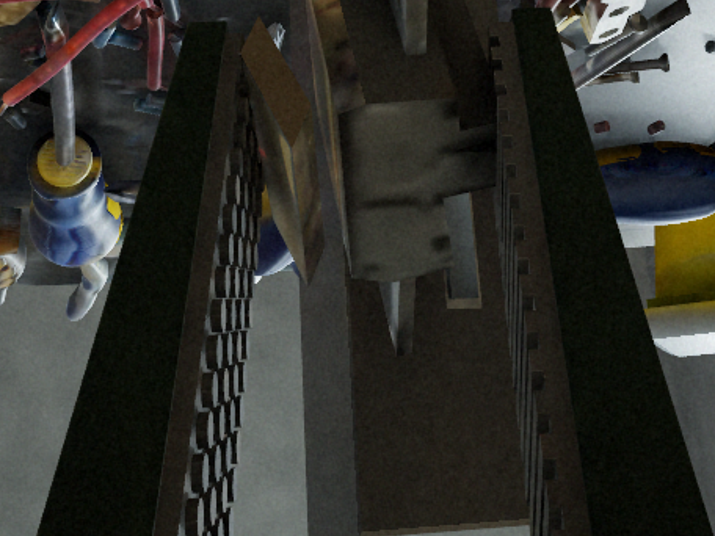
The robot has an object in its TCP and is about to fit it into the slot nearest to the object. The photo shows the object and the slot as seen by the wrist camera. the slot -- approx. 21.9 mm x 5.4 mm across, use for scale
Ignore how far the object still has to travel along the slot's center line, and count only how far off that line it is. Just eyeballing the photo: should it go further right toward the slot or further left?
It should go further right.

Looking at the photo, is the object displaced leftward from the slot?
Yes

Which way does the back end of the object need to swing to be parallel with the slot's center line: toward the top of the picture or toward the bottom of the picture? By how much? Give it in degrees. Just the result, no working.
down, 22 degrees

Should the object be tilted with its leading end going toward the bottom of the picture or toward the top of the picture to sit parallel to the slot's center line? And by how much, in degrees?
up, 22 degrees

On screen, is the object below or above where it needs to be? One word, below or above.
below

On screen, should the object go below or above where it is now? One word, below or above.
above

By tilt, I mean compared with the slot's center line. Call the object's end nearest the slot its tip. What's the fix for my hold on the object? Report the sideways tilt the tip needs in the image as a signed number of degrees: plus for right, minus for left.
-15°

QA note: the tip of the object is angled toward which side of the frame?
Right

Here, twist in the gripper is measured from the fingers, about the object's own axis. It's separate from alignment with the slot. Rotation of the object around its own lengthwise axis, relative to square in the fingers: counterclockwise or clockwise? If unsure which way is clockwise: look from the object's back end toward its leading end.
counterclockwise

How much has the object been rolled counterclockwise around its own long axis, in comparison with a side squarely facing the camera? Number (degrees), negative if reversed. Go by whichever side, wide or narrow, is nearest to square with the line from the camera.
11

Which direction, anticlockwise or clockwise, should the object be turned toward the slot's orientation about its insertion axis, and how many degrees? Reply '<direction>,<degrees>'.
clockwise,5

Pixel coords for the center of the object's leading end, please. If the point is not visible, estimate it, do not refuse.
(390,301)

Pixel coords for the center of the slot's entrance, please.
(457,232)

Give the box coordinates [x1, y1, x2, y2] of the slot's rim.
[438, 169, 478, 298]

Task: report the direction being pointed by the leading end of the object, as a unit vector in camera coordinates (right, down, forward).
[0.01, 0.75, 0.66]

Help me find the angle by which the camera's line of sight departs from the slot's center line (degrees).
22 degrees

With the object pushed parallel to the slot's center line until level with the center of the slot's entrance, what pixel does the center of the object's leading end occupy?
(370,315)

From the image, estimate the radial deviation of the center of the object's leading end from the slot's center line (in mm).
20.8 mm
